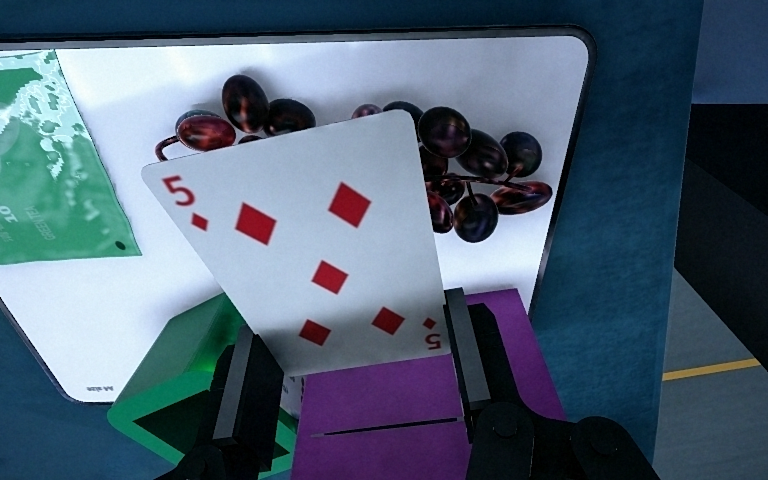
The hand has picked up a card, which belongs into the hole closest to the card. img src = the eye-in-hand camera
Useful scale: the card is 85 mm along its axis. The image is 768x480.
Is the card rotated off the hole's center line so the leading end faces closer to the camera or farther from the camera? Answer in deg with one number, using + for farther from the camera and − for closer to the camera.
7

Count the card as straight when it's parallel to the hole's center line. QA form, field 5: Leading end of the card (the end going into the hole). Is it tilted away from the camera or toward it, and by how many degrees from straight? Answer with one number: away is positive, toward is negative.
7°

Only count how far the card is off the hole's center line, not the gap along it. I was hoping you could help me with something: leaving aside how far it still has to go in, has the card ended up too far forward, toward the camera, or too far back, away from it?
forward

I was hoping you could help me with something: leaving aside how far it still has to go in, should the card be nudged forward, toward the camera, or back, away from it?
back

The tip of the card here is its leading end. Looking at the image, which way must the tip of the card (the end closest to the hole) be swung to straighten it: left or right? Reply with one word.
left

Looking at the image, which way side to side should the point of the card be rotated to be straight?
Left
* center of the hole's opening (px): (389, 426)
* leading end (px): (367, 365)
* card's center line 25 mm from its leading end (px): (348, 319)
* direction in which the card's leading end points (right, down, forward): [0.20, 0.71, 0.68]
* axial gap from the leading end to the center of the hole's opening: 57.4 mm
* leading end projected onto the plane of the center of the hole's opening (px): (395, 457)
